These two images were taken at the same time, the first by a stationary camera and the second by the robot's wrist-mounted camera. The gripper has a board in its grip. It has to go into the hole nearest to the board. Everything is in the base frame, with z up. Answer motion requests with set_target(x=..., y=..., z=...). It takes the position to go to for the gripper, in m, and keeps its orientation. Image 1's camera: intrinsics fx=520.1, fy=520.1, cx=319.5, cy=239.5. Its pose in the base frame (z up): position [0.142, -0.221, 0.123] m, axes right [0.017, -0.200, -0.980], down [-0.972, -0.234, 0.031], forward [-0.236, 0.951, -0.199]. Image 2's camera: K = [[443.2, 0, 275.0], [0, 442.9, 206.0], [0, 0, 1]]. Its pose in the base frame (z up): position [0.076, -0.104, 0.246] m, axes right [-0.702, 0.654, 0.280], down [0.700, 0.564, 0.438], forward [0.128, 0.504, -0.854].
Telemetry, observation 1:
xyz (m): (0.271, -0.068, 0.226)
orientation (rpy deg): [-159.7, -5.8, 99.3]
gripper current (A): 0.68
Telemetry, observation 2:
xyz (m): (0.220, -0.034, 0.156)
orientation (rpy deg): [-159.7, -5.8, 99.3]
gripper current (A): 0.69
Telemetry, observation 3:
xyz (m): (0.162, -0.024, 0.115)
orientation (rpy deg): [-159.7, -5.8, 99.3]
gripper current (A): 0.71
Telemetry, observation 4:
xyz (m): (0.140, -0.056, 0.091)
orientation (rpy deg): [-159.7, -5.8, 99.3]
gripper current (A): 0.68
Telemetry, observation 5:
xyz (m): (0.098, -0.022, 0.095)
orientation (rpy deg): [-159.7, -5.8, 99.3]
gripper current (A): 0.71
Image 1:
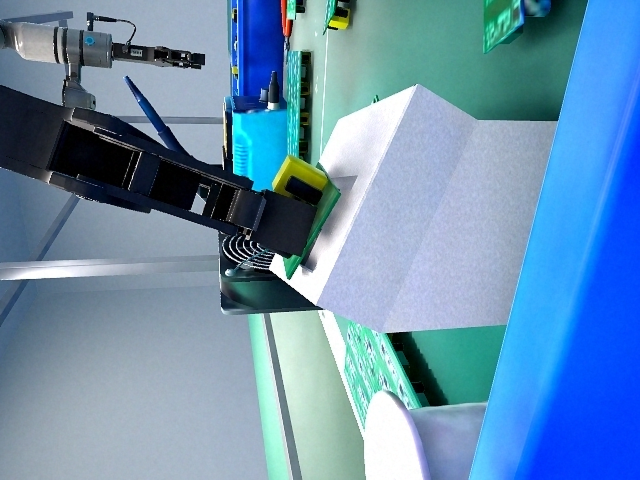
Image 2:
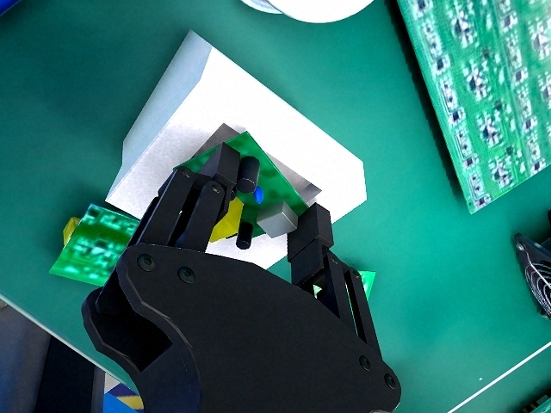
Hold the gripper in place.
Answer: set_target(x=0.098, y=-0.022, z=0.095)
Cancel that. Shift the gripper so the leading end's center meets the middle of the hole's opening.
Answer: set_target(x=0.096, y=-0.022, z=0.091)
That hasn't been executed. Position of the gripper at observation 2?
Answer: (0.220, -0.034, 0.156)
